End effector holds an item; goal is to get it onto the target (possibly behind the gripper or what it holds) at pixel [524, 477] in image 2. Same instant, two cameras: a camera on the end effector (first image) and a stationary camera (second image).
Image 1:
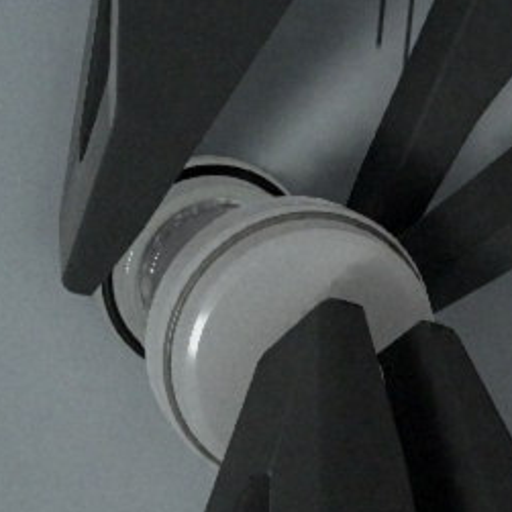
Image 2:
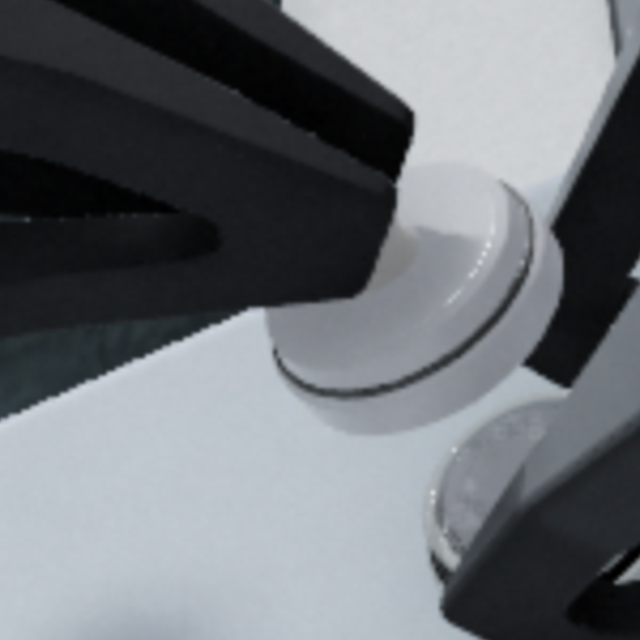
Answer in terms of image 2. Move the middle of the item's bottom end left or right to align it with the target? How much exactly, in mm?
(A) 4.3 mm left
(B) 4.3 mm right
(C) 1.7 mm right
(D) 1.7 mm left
D
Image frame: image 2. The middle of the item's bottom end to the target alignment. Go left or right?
left
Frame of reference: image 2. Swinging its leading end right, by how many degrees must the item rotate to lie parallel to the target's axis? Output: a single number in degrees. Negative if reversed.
+1.4
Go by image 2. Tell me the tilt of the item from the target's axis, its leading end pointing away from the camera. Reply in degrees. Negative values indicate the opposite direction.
-0.9
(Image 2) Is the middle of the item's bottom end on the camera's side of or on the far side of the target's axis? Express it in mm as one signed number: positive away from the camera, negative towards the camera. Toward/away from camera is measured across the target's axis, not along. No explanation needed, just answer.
+1.0
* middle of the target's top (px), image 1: x=225, y=282
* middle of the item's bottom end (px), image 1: x=284, y=334
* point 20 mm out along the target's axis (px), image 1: x=278, y=328
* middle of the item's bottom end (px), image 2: x=424, y=321
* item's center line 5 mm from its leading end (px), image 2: x=402, y=290
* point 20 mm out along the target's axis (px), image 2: x=441, y=370
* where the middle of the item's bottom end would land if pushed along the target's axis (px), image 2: x=533, y=462
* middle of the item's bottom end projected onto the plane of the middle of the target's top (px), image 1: x=213, y=273
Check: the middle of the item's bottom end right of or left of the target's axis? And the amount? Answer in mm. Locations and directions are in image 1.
left, 1.4 mm
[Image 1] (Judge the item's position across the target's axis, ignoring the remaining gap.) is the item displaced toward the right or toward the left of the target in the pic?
toward the left
